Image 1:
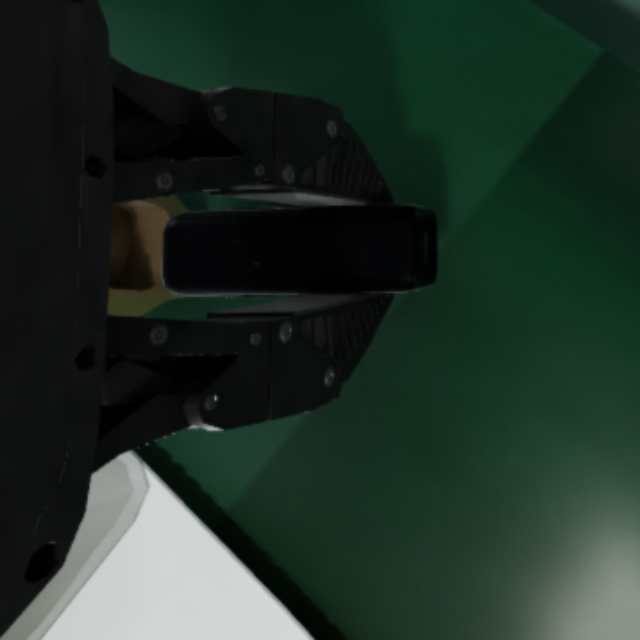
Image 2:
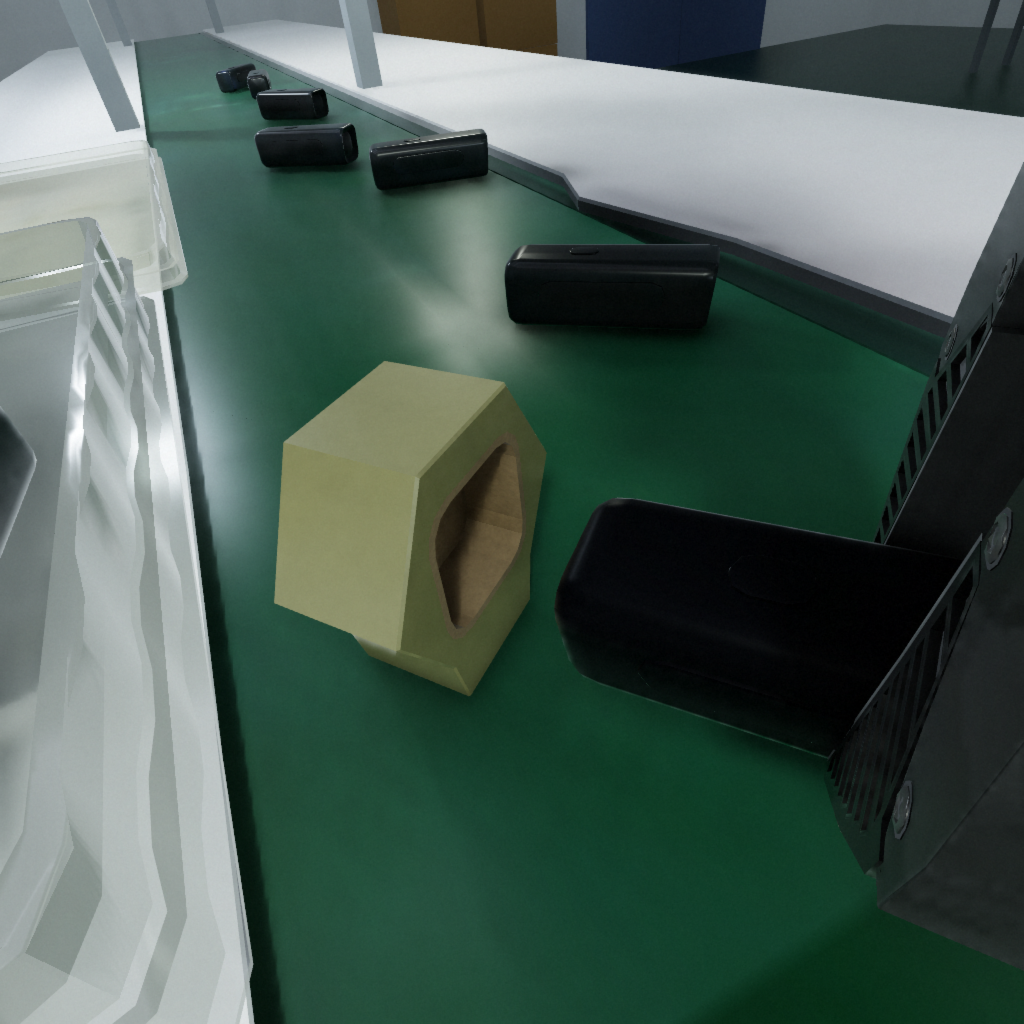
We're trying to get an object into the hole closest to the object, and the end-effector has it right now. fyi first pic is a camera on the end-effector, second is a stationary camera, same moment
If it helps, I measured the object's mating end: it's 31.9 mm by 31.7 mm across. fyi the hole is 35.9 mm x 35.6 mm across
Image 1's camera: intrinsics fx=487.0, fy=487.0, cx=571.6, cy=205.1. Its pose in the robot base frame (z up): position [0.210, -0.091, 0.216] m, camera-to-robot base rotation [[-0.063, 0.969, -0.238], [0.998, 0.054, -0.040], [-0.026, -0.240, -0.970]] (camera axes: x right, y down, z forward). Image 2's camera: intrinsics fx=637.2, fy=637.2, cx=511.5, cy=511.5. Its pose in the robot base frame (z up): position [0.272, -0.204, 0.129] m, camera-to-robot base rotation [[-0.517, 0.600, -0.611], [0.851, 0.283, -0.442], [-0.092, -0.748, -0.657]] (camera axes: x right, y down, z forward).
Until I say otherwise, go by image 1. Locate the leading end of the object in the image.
[192, 253]
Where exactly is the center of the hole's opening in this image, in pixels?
[128, 243]
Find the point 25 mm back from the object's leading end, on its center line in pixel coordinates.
[251, 251]
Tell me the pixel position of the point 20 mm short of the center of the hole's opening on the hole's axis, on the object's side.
[178, 242]
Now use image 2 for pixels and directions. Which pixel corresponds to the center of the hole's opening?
[484, 536]
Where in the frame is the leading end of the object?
[582, 583]
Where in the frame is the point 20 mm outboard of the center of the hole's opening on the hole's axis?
[565, 559]
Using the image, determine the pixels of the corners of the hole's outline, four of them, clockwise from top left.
[512, 428], [525, 541], [456, 643], [428, 528]
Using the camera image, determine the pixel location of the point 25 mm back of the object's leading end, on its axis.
[703, 614]
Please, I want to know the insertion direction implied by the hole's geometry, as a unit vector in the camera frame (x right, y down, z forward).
[-0.89, -0.24, 0.39]
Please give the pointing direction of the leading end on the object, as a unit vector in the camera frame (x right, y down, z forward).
[-0.88, -0.19, 0.44]
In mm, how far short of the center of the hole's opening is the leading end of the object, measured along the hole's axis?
25.6 mm
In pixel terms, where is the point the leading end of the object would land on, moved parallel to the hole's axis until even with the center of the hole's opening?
[476, 551]
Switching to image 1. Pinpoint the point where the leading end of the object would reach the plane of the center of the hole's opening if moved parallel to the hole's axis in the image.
[128, 254]
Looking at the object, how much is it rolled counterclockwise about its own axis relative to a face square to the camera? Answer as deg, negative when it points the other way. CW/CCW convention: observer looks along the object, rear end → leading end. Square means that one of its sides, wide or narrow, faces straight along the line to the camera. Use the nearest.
0
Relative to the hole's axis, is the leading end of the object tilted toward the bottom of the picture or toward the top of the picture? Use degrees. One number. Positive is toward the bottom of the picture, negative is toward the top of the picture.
0
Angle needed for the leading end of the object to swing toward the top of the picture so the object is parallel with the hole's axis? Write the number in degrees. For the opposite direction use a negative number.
0
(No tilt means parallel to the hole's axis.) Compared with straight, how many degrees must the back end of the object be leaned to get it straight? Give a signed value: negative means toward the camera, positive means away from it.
+4°
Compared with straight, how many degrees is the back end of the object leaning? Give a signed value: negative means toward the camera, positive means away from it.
-4°
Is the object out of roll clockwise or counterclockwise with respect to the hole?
Counterclockwise
